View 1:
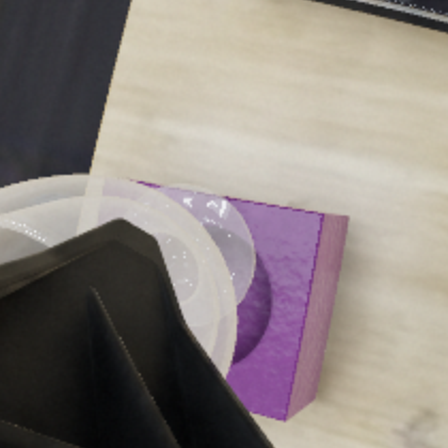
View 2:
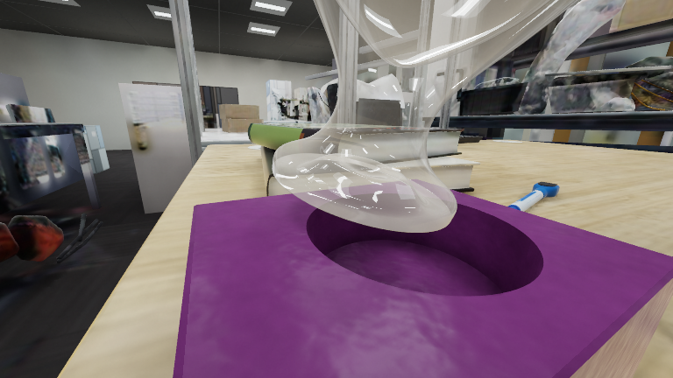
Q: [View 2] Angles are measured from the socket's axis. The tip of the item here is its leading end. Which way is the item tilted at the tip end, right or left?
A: Left
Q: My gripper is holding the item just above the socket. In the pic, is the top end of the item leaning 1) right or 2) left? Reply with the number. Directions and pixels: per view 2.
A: 1
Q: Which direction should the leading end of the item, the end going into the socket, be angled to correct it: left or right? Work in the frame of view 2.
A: right
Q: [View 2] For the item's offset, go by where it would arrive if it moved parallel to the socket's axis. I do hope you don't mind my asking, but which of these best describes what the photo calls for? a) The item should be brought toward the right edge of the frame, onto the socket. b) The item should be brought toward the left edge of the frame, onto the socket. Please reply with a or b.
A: a
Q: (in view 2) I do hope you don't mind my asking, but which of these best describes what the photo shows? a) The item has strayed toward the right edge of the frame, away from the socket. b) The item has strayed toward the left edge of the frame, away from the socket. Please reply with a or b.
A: b
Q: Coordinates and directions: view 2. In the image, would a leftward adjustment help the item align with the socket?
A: No
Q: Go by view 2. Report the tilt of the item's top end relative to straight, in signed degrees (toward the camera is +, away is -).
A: +2°
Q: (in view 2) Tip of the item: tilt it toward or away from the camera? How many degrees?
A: Toward, 2°
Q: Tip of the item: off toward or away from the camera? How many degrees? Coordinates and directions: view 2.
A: Away, 2°
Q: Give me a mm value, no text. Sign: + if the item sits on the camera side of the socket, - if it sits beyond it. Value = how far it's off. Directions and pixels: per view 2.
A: -9
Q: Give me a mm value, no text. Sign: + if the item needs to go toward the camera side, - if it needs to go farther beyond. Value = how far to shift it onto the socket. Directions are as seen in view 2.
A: 9
